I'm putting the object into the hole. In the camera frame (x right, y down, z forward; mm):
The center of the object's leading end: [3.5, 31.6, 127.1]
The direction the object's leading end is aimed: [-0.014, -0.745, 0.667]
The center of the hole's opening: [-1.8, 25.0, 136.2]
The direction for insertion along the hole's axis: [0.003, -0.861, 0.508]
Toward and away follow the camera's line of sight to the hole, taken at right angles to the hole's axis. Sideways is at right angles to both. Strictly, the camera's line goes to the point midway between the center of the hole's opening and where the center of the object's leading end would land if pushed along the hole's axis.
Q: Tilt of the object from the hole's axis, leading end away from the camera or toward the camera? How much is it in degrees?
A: 11° away
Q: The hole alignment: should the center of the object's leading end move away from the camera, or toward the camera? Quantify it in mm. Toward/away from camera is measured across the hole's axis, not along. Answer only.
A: 4.5 mm away
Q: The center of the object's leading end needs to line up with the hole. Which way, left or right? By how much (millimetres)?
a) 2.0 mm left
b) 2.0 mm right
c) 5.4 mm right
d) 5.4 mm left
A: d
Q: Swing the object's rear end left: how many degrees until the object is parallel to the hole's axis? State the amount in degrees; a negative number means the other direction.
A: 1
